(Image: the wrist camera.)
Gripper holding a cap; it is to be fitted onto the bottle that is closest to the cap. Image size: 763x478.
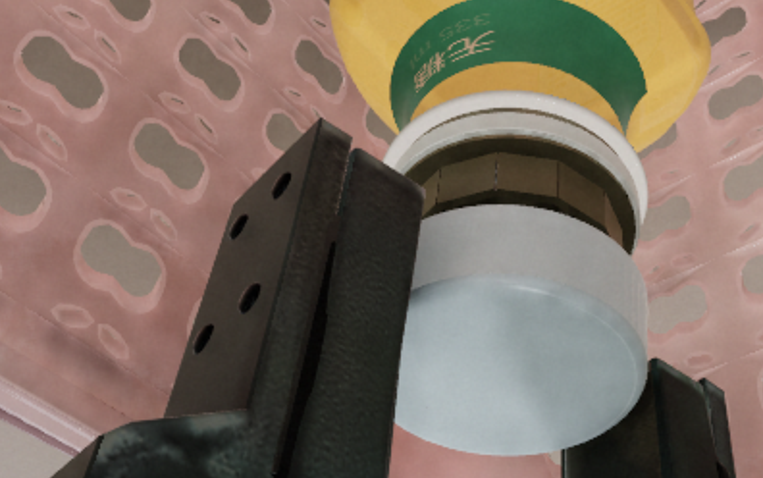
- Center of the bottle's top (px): [509, 272]
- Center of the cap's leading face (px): [506, 304]
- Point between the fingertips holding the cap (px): [502, 296]
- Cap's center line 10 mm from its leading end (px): [503, 362]
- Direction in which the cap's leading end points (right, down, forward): [0.01, -0.71, 0.70]
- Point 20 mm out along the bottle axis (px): [502, 383]
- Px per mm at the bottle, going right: 6.8
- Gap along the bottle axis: 9 mm
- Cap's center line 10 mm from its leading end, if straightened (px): [502, 362]
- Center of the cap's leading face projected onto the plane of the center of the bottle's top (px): [508, 258]
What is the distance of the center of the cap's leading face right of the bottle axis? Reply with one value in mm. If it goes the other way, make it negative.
0
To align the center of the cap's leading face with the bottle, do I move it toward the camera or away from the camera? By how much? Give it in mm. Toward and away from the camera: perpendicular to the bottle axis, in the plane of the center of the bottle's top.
Away, 3 mm
